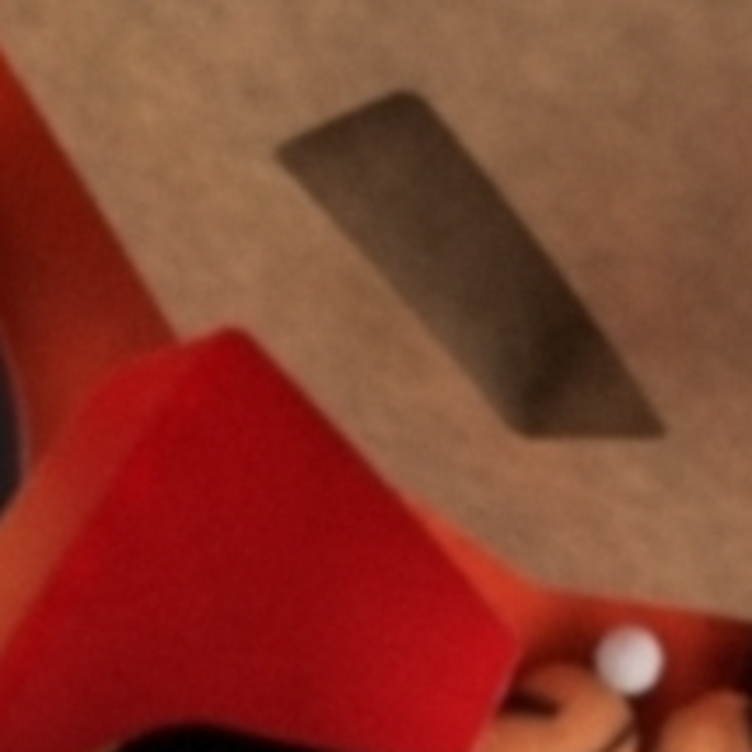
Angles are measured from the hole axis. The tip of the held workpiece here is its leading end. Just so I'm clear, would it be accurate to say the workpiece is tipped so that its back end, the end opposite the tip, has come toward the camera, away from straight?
Yes
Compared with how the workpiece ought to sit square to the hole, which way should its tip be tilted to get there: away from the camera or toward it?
Toward it
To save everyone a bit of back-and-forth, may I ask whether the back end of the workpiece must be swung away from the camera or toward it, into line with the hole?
Away
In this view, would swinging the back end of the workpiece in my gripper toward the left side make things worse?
No
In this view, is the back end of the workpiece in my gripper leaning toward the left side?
No
